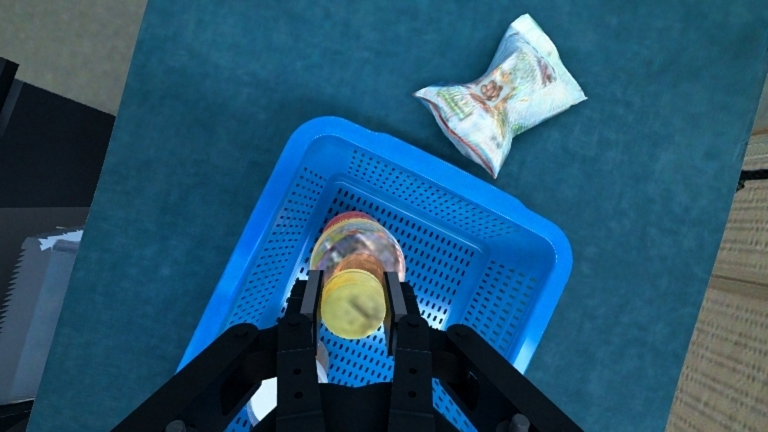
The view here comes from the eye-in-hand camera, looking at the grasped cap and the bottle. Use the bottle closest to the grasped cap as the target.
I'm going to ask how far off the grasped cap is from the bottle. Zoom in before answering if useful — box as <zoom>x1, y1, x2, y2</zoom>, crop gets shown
<zoom>310, 250, 410, 350</zoom>
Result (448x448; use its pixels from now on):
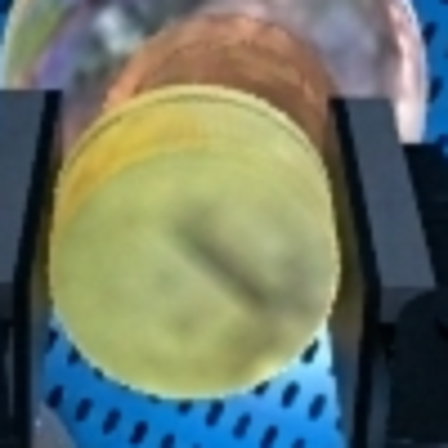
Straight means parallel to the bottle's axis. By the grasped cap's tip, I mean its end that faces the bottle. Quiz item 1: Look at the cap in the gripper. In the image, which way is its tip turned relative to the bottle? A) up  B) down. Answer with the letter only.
A
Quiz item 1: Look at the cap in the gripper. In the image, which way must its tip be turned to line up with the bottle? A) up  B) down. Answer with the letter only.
B
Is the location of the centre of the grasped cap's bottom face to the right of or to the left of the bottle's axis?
left
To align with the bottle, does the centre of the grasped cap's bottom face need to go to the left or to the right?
right
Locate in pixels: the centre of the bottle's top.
(227, 159)
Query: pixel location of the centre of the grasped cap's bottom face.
(193, 212)
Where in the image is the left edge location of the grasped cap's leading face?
(52, 215)
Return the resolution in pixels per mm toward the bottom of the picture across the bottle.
8.2
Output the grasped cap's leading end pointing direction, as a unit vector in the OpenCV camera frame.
[-0.08, -0.26, 0.96]
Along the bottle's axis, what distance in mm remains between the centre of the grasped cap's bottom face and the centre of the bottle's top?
Hard to tell when looking along the axis: about 2 to 24 mm. A side view would help.
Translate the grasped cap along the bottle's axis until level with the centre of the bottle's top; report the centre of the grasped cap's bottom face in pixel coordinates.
(192, 173)
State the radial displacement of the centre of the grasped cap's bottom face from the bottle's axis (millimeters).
4.5 mm
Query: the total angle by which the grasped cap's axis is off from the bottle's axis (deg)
14 degrees
